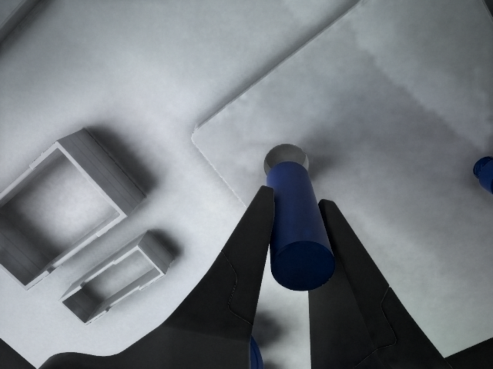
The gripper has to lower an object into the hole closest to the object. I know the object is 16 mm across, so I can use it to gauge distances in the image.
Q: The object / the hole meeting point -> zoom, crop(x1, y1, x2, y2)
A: crop(170, 140, 370, 340)
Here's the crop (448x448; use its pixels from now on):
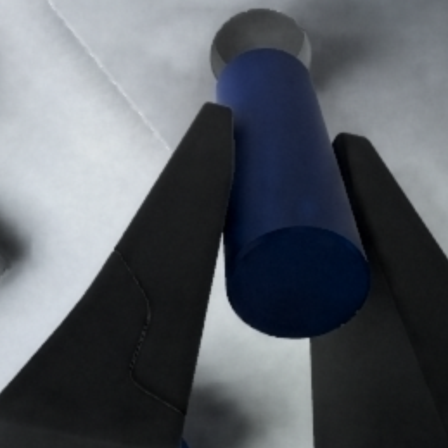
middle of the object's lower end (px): [263, 91]
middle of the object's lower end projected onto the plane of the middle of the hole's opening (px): [263, 78]
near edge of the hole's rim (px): [256, 9]
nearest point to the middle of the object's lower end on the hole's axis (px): [261, 68]
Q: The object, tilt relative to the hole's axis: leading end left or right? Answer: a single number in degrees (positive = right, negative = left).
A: -3
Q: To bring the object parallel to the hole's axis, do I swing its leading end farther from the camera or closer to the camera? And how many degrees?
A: 6° farther
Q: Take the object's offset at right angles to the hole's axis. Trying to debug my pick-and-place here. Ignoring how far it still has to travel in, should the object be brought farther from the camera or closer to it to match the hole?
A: Closer
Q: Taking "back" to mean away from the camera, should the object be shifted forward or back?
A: forward
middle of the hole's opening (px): [260, 57]
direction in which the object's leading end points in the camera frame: [0.03, -0.45, 0.89]
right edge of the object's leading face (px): [312, 87]
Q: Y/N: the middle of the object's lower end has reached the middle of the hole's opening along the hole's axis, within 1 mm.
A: no
